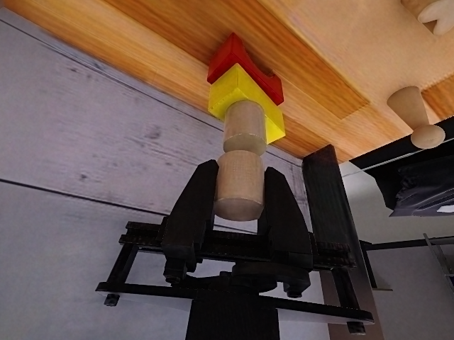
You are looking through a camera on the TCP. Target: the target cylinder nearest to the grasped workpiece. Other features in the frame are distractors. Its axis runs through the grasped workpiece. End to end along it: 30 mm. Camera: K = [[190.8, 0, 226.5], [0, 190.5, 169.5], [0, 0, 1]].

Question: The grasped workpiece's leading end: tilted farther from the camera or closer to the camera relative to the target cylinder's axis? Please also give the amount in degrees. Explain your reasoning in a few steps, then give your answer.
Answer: Leading end at (240, 165)
30 mm back along its center line: (237, 211)
If it were straight, that would be at (239, 213)
The difference has a component of 2.0 px closer to the camera
At about 0.59 px/mm, that's 2.0 / 0.59 = 3.4 mm
Its rear end leans asin(3.4 / 30) = 7° that way, so its leading end points farther from the camera
So: Farther, 7°

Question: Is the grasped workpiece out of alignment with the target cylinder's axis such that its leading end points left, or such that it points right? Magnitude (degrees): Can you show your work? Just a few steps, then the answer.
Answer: Leading end at (240, 165)
30 mm back along its center line: (237, 211)
If it were straight, that would be at (239, 213)
The difference has a component of 1.8 px left
At about 1.91 px/mm, that's 1.8 / 1.91 = 0.9 mm
Its rear end leans asin(0.9 / 30) = 2° that way, so its leading end points right
So: Right, 2°

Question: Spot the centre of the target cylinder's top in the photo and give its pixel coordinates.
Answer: (244, 148)

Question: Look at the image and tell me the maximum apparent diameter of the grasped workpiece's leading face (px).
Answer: 48 px

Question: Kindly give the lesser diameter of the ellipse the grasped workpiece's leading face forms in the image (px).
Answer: 29 px

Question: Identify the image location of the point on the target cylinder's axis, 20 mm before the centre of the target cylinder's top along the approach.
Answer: (244, 175)

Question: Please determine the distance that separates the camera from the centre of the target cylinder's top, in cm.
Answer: 12.4 cm

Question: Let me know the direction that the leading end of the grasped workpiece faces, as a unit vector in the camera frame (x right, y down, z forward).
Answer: [0.08, -0.80, 0.59]

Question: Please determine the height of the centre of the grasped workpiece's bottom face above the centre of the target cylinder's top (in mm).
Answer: 13.1 mm

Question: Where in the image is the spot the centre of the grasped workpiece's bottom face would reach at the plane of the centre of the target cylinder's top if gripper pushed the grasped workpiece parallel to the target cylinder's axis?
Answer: (240, 148)
